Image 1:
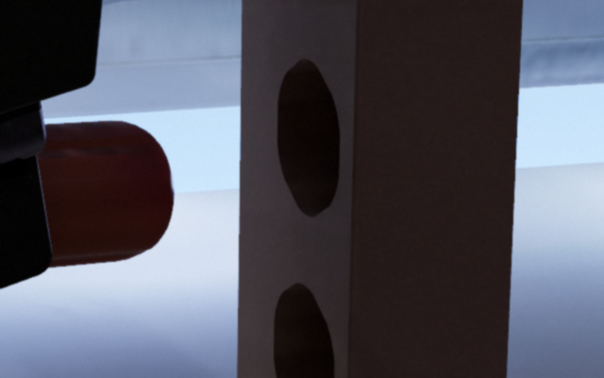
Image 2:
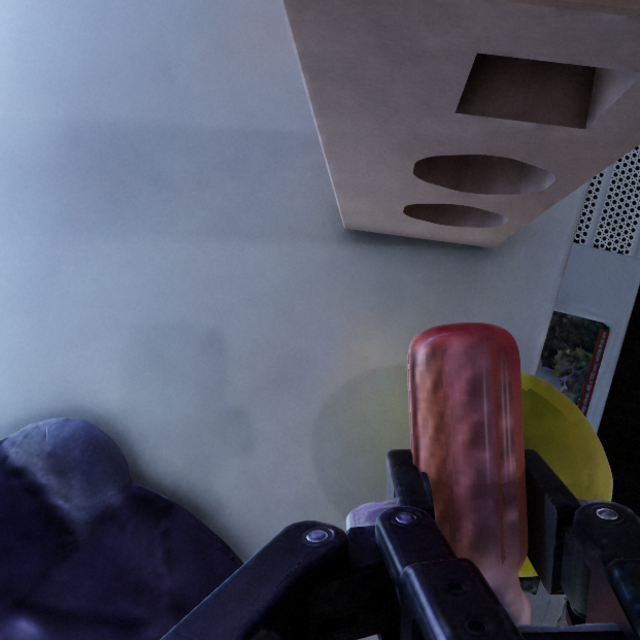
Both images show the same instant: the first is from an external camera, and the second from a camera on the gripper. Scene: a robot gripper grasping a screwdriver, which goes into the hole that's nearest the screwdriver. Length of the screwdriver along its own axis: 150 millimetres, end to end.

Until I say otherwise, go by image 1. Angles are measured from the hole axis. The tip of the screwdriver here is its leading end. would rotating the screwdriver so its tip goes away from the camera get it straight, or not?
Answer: no
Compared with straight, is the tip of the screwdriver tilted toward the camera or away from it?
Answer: The tip is tilted 12° away from the camera.
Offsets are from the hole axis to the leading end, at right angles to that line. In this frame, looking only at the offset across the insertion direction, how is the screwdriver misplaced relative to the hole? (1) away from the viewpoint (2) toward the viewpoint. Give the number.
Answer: 1
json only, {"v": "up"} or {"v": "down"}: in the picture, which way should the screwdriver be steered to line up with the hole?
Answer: {"v": "up"}
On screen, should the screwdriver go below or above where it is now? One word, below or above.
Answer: above
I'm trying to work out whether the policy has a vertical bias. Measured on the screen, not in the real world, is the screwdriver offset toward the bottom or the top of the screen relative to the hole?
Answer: Bottom
